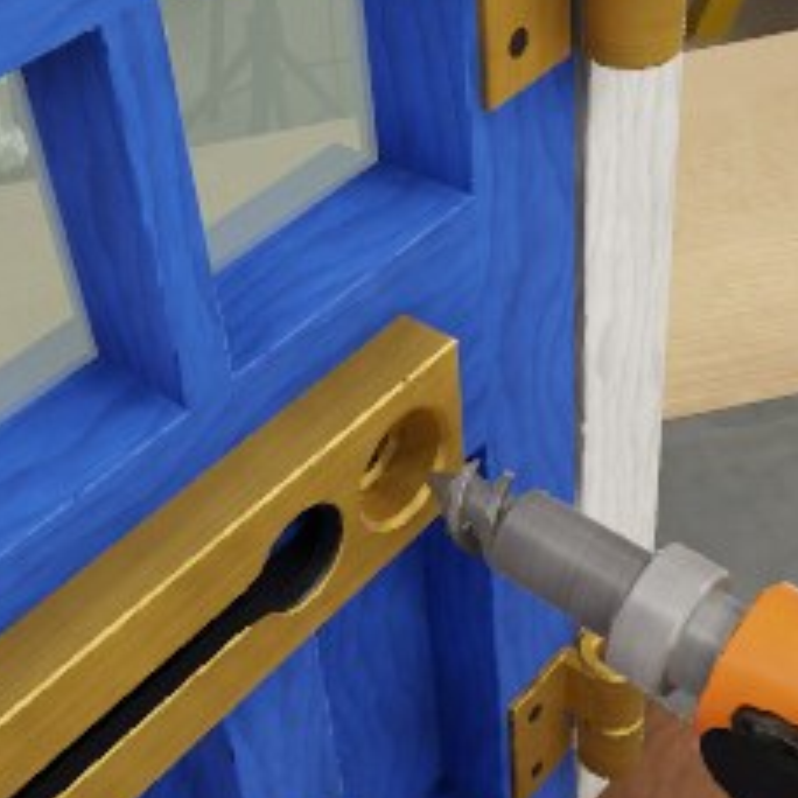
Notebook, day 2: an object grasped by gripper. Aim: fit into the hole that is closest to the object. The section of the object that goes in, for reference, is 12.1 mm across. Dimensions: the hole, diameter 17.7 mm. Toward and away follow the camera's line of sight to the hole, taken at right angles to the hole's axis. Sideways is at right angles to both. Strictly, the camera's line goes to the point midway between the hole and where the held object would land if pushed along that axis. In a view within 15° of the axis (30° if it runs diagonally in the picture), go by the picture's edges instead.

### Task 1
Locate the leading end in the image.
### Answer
[429, 477]
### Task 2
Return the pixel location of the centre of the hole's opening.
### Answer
[403, 467]
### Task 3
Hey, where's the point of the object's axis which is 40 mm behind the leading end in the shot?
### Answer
[710, 645]
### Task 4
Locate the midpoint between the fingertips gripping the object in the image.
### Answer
[744, 673]
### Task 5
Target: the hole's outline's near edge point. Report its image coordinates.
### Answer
[374, 451]
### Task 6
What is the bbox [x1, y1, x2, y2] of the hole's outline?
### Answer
[361, 408, 443, 524]
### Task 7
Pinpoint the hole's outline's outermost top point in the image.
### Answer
[434, 411]
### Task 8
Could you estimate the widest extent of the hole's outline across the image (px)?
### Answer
127 px
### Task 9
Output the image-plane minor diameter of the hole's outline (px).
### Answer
63 px
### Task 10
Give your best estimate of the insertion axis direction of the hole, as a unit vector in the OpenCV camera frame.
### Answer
[-0.67, -0.32, 0.67]
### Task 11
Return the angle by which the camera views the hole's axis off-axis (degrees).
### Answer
61°
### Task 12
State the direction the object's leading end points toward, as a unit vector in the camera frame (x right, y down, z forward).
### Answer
[-0.70, -0.36, 0.62]
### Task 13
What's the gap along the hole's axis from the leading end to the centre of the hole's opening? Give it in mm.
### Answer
6.5 mm
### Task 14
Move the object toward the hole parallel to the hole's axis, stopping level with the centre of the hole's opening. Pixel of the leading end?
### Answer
[392, 456]
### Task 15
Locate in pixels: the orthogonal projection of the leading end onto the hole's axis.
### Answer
[440, 488]
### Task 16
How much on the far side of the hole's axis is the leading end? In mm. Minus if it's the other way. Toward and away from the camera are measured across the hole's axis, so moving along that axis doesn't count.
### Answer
-4.3
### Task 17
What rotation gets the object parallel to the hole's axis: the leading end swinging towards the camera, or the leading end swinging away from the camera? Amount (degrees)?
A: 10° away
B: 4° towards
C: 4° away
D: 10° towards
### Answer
C
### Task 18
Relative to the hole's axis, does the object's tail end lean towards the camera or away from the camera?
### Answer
away
